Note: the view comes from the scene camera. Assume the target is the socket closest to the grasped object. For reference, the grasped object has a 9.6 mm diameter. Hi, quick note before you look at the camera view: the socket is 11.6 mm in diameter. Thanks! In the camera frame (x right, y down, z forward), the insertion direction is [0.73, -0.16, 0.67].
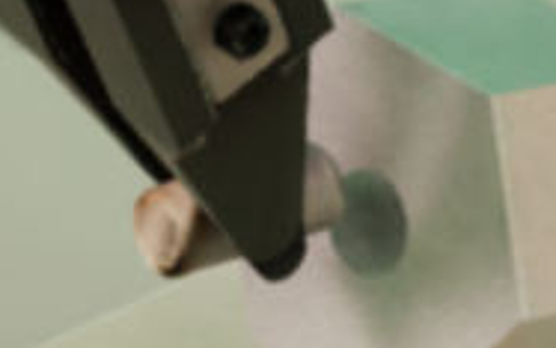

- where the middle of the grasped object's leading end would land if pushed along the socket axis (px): (360, 177)
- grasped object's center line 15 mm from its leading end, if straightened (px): (215, 203)
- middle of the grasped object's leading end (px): (317, 184)
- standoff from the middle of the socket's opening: 6.4 mm
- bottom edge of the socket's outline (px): (377, 278)
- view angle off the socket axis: 44°
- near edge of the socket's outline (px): (406, 216)
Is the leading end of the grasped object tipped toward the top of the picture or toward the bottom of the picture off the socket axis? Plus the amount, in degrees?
6° up
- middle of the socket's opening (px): (367, 223)
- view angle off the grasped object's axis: 55°
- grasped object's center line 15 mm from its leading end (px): (202, 220)
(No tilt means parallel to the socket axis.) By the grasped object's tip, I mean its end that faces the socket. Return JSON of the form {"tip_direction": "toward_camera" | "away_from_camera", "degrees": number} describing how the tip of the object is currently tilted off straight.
{"tip_direction": "toward_camera", "degrees": 10}
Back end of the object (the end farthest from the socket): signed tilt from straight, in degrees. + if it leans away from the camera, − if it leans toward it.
10°
